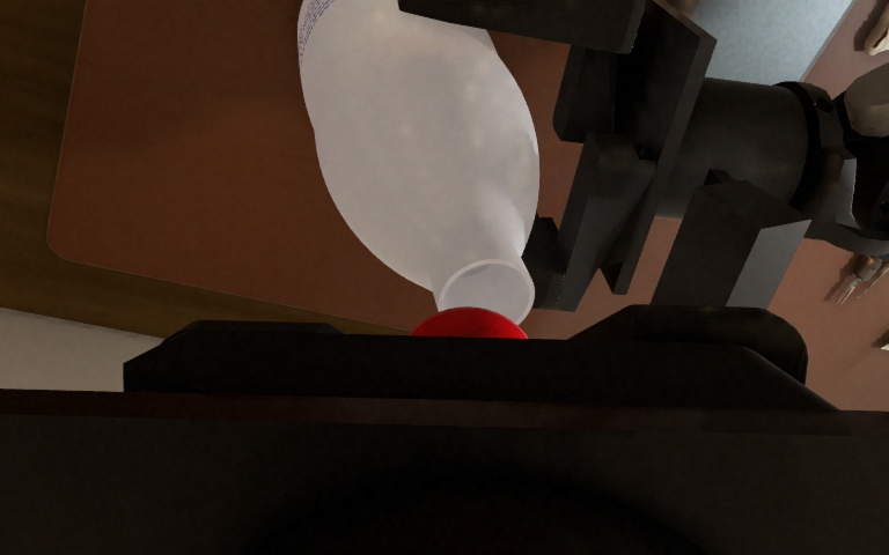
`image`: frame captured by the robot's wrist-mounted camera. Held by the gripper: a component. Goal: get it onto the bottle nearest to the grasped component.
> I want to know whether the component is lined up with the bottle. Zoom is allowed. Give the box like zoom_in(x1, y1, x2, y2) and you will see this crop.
zoom_in(320, 140, 630, 450)
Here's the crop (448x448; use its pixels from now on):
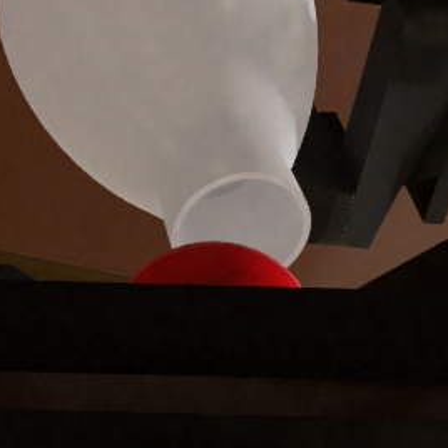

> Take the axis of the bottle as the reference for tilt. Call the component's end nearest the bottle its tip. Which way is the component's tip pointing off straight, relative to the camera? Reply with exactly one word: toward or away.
away

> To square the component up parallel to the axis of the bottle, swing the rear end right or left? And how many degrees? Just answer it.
right, 8 degrees

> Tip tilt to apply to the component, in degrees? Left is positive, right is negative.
+8°

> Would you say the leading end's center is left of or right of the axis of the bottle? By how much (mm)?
left, 9.6 mm

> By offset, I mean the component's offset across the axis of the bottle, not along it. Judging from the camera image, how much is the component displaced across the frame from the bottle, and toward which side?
9.6 mm toward the left

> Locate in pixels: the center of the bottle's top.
x=241, y=233

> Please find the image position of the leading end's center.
x=213, y=329

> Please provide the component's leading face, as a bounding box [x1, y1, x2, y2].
[113, 239, 313, 413]

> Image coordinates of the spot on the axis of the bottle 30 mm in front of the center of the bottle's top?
x=287, y=351

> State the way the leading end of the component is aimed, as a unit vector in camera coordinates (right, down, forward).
[0.03, -0.40, 0.92]

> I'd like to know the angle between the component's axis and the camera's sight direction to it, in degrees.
31 degrees

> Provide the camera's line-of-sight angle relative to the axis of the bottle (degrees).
39 degrees

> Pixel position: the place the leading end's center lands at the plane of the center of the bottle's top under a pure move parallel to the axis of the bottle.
x=188, y=248
